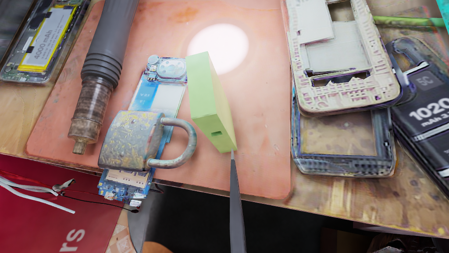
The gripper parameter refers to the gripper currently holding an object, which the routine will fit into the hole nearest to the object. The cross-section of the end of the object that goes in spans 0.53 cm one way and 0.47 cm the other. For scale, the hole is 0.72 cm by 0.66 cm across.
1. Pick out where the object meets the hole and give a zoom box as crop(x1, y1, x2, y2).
crop(170, 110, 280, 220)
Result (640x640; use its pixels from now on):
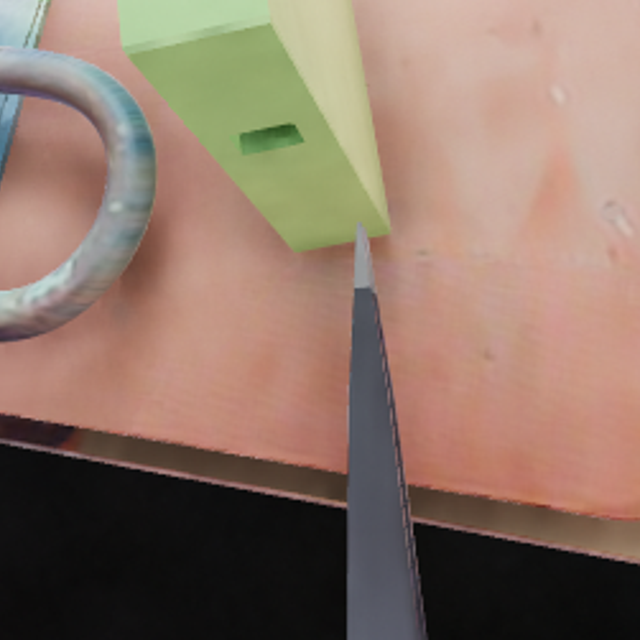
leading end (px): (361, 225)
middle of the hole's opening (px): (267, 139)
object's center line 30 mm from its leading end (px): (379, 527)
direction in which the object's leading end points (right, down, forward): [-0.04, -0.92, 0.40]
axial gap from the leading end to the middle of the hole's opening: 11.7 mm
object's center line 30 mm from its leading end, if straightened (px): (410, 525)
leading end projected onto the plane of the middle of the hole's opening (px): (344, 122)
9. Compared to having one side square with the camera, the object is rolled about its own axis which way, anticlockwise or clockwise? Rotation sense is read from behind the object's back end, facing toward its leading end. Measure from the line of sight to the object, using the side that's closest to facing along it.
anticlockwise
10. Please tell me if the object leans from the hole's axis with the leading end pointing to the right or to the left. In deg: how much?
right, 6 degrees
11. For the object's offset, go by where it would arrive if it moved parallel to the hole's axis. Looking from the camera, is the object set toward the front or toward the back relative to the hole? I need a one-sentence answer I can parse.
It is set toward the front.
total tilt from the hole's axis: 6 degrees
